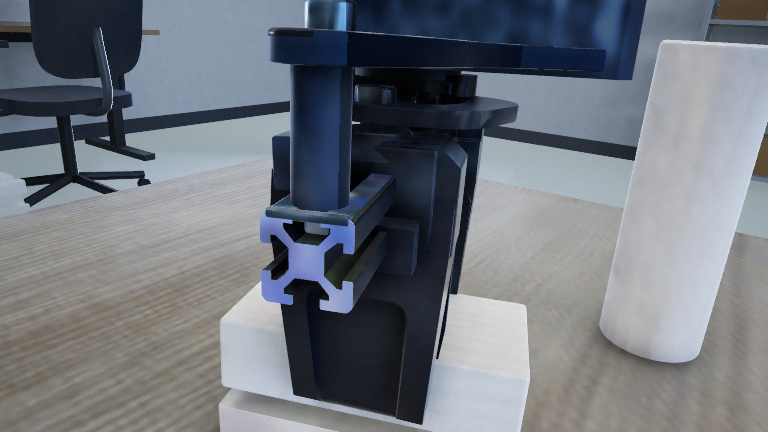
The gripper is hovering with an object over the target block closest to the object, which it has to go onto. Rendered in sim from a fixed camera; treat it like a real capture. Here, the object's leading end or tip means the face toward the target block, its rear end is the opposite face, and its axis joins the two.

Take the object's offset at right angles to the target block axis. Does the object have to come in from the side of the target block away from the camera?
No

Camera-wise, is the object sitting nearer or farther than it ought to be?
nearer

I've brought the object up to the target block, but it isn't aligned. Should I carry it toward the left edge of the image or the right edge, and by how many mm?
The left edge, 1.1 mm

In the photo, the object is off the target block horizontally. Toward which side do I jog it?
The left side
